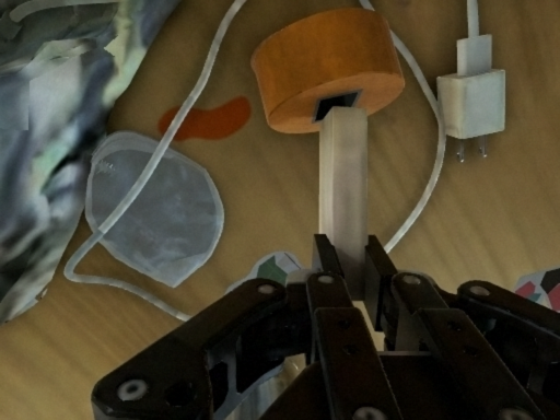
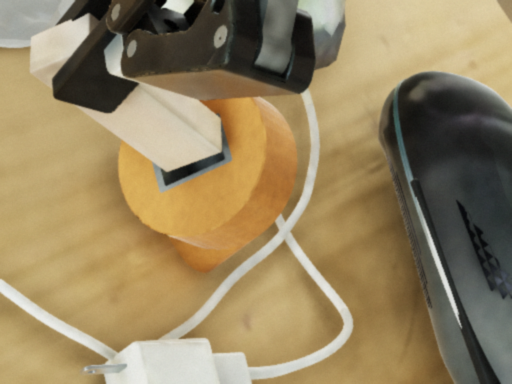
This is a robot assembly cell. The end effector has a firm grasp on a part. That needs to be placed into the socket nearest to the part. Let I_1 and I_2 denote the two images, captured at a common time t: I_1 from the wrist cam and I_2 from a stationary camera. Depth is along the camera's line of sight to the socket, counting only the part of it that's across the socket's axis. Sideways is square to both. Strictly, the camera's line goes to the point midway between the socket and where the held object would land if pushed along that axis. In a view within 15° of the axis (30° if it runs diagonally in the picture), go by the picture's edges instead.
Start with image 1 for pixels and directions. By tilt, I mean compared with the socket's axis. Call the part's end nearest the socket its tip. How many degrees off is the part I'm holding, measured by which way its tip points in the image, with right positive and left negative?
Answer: 14°

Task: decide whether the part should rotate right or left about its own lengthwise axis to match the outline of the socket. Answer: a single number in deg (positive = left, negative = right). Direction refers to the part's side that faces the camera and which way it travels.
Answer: 7

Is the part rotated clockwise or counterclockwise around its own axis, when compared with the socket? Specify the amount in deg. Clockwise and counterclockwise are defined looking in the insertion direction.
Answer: clockwise, 7 degrees

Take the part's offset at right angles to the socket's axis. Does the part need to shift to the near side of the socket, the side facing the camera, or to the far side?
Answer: far

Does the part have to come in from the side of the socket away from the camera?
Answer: No

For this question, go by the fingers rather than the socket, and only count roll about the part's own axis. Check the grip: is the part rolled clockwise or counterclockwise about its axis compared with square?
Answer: clockwise

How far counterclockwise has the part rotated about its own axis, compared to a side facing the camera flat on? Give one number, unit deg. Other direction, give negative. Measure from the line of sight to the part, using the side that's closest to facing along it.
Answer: -16

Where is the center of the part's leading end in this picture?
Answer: (341, 115)

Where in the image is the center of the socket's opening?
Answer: (335, 107)

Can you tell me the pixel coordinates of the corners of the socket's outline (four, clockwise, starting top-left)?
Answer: (320, 100), (358, 91), (347, 114), (314, 121)

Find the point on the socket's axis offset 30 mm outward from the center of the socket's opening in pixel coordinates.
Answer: (352, 173)

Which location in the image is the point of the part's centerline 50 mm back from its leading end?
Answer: (341, 235)

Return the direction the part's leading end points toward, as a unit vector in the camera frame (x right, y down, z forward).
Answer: [0.01, -1.00, 0.08]

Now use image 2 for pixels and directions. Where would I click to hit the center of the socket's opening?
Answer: (189, 153)

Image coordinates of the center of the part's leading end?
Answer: (193, 145)

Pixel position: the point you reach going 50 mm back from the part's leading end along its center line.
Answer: (107, 79)

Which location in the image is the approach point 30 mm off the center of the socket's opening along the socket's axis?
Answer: (146, 132)

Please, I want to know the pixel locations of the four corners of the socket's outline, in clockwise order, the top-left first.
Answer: (154, 147), (214, 119), (225, 159), (165, 186)

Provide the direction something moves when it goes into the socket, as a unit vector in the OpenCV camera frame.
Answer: [0.44, 0.21, 0.87]

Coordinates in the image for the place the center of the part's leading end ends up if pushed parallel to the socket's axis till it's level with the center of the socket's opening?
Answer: (201, 149)

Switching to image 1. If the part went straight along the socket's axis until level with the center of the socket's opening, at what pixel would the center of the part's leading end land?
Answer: (338, 102)
